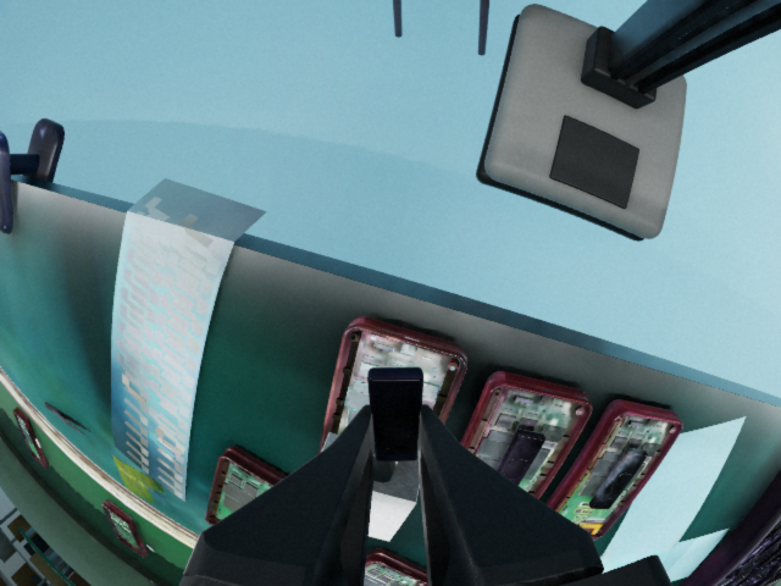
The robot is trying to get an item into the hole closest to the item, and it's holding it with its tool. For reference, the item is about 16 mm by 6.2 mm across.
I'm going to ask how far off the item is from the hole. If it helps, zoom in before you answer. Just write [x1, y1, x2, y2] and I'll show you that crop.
[280, 280, 490, 490]
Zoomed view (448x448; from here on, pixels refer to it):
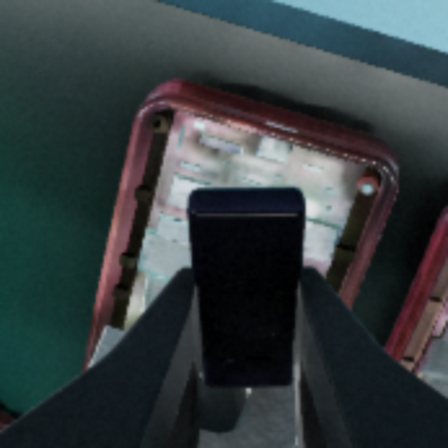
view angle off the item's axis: 32°
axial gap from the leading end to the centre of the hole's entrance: 2.0 mm
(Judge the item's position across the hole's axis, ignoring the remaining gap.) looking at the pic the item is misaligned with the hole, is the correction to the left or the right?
to the left
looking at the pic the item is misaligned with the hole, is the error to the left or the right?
to the right
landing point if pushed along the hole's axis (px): (245, 383)
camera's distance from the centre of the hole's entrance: 13.3 cm
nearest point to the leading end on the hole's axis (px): (192, 391)
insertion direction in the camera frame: [-0.20, 0.83, 0.51]
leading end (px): (248, 378)
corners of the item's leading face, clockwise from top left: (203, 366), (292, 364), (294, 390), (202, 391)
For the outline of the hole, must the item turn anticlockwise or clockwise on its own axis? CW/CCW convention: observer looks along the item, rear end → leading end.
clockwise
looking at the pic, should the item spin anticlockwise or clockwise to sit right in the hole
clockwise
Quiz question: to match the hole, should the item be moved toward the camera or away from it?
Toward it
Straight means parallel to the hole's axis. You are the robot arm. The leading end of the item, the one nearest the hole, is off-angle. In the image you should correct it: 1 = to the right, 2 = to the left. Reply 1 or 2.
2
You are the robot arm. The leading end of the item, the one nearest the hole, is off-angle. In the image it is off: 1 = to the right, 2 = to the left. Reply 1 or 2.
1
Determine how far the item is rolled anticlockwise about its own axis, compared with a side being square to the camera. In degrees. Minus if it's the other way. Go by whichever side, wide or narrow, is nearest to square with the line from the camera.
0
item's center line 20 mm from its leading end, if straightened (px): (275, 314)
